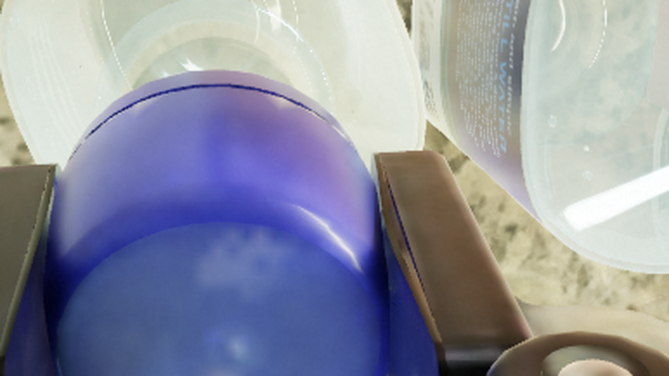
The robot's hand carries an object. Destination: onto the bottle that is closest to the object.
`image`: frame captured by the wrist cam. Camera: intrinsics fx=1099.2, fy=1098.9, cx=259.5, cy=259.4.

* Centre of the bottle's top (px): x=213, y=146
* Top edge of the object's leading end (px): x=214, y=63
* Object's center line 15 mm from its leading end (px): x=218, y=300
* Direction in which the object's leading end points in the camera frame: [-0.05, -0.60, 0.80]
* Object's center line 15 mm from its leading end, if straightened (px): x=214, y=243
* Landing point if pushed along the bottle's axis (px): x=216, y=142
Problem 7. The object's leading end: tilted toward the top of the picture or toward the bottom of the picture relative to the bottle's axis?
Up
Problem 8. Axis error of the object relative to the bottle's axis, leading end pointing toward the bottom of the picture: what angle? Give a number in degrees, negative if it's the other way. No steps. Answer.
-20
